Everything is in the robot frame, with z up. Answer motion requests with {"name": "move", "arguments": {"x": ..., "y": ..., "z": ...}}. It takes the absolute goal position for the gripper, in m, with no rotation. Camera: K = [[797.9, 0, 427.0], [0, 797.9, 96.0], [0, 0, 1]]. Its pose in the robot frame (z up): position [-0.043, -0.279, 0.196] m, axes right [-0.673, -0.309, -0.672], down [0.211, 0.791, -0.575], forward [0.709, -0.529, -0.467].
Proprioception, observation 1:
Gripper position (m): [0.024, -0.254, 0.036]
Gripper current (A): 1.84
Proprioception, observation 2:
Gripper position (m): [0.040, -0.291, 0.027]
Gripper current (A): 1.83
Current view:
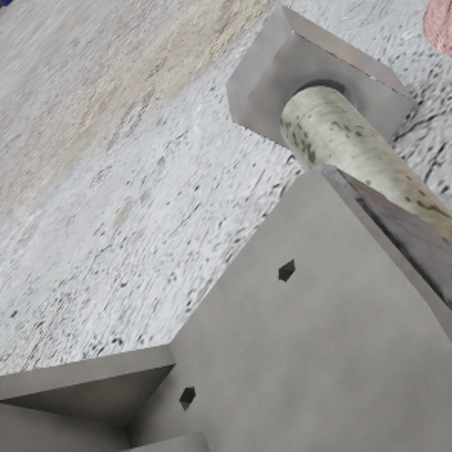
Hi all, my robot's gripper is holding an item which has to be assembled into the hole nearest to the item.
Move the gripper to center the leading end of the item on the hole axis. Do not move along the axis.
{"name": "move", "arguments": {"x": 0.040, "y": -0.291, "z": 0.017}}
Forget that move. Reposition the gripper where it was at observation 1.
{"name": "move", "arguments": {"x": 0.024, "y": -0.254, "z": 0.036}}
